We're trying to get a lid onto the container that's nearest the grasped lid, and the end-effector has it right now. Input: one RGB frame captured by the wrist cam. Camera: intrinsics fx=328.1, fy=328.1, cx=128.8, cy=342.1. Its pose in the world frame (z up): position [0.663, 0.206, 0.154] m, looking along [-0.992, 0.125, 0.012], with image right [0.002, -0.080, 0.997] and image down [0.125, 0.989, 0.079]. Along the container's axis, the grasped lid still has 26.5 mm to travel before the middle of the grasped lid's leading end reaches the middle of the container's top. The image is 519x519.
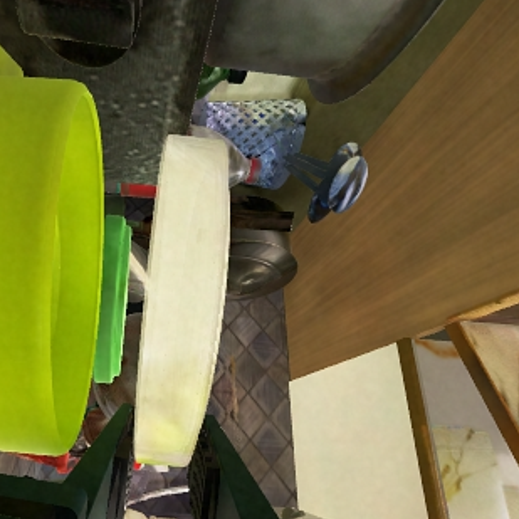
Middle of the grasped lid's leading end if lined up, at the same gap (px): (156, 292)
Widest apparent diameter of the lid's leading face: 330 px
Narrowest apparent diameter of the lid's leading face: 13 px
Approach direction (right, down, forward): [-1.00, -0.08, -0.01]
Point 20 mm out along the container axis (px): (139, 290)

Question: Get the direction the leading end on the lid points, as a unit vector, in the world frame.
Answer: [-0.11, -0.01, -0.99]
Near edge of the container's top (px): (49, 275)

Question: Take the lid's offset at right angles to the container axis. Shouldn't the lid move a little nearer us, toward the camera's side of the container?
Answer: Yes

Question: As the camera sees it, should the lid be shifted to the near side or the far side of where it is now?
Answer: the near side

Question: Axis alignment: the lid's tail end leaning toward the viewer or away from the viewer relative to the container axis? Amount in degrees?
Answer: Toward, 6.2°
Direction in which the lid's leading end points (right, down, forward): [-0.99, -0.10, 0.09]

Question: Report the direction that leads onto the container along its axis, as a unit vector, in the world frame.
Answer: [0.00, 0.00, -1.00]

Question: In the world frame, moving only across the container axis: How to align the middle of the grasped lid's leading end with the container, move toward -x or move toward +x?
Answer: +x
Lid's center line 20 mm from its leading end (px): (198, 312)
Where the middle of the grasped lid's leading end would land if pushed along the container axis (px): (91, 303)

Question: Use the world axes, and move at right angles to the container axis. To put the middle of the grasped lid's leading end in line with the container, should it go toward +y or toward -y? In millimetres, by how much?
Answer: -y, 6.3 mm
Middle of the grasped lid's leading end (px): (152, 307)
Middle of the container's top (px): (87, 286)
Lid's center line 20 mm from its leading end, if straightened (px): (197, 311)

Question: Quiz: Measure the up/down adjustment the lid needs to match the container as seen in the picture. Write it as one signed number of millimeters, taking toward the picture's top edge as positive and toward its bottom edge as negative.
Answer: +6.5 mm

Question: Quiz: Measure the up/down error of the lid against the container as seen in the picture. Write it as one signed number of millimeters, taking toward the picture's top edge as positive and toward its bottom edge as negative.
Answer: -6.5 mm
